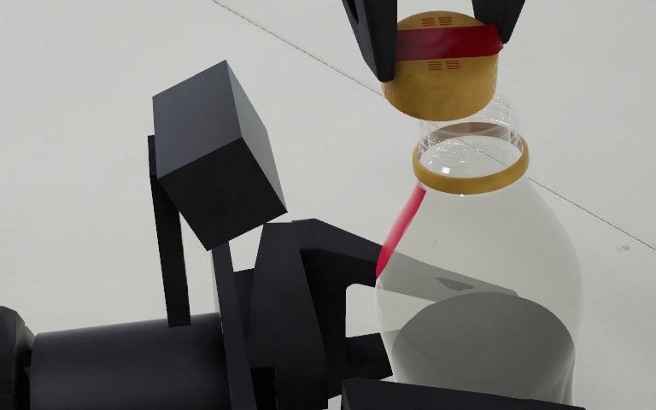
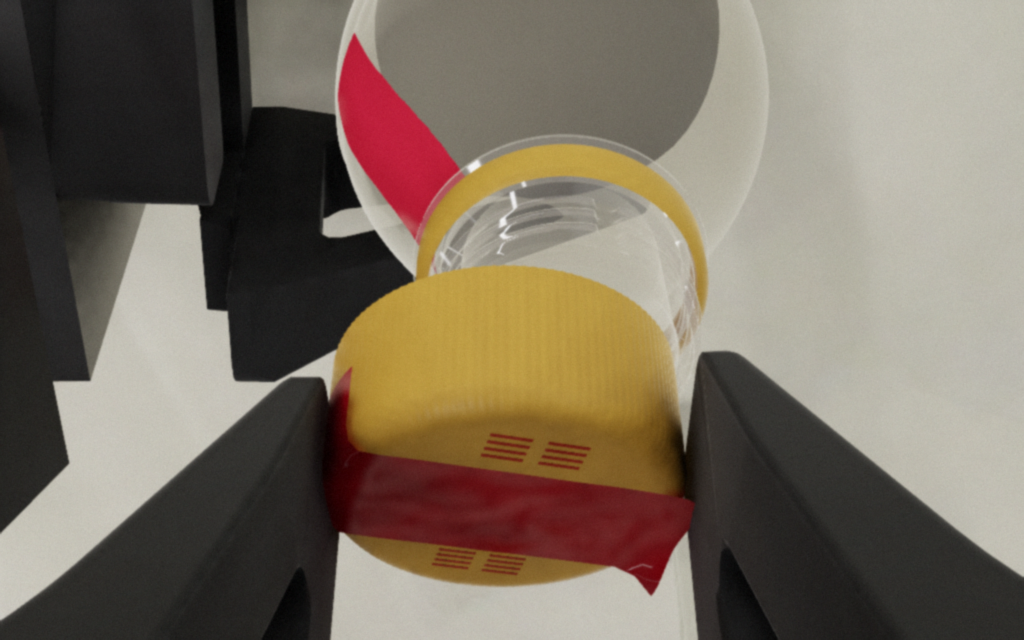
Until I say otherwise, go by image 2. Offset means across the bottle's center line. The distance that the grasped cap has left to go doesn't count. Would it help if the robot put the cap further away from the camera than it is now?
Yes

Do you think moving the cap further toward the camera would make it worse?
Yes

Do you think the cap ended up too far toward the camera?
Yes

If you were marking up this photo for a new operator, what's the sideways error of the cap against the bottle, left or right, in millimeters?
Left, 5.7 mm

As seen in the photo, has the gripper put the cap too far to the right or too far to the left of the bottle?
It has put it too far to the left.

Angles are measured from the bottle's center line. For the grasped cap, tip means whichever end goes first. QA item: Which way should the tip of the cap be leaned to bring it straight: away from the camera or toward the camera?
The tip should be leaned 14° away from the camera.

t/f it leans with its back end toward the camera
false
